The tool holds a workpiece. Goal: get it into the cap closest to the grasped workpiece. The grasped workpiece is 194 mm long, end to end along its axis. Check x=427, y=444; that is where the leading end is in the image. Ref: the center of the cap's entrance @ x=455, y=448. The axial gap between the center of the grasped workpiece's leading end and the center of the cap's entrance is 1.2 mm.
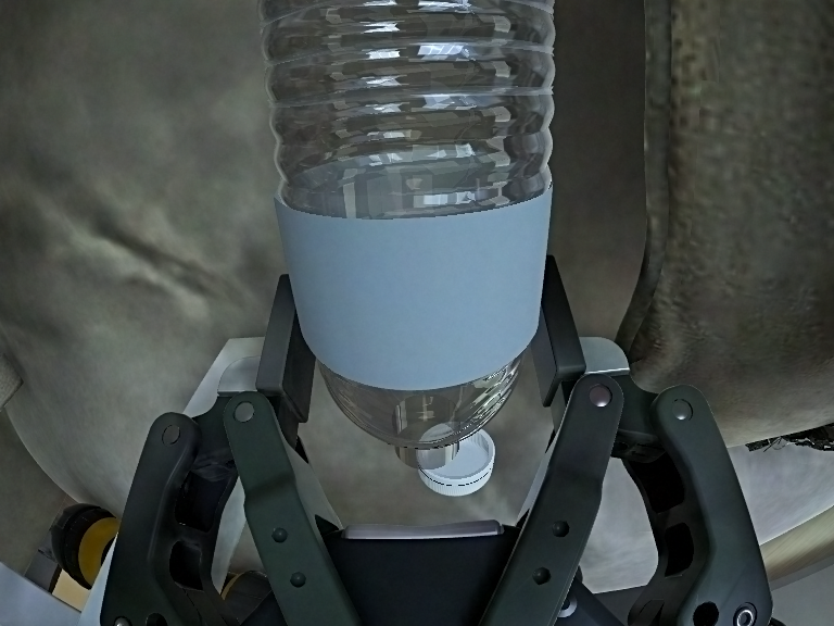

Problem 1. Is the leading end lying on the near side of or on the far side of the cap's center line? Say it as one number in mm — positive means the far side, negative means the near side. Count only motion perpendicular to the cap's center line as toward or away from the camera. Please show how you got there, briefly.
Leading end at x=427, y=444, cap at x=455, y=448
Gap along the axis ≈ 1.2 mm
Pushed straight in, it lands at x=427, y=446
Its miss has a component of 2.9 px to the far side
Scale that way ≈ 2.13 px/mm
Offset = 2.9 / 2.13 = 1.4 mm
Answer: 1.4
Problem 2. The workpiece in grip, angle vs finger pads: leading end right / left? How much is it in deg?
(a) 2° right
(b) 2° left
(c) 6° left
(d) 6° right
b
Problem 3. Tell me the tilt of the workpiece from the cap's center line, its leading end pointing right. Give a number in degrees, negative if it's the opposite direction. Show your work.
Leading end at x=427, y=444
50 mm back along its center line: x=421, y=328
If it were straight, that would be at x=420, y=328
The difference has a component of 0.5 px right
At about 3.54 px/mm, that's 0.5 / 3.54 = 0.1 mm
Its rear end leans asin(0.1 / 50) = 0° that way
Answer: 0
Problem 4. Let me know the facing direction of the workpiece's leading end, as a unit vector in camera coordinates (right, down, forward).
[0.05, 0.85, 0.53]
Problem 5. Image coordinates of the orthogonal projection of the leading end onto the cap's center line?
x=455, y=446
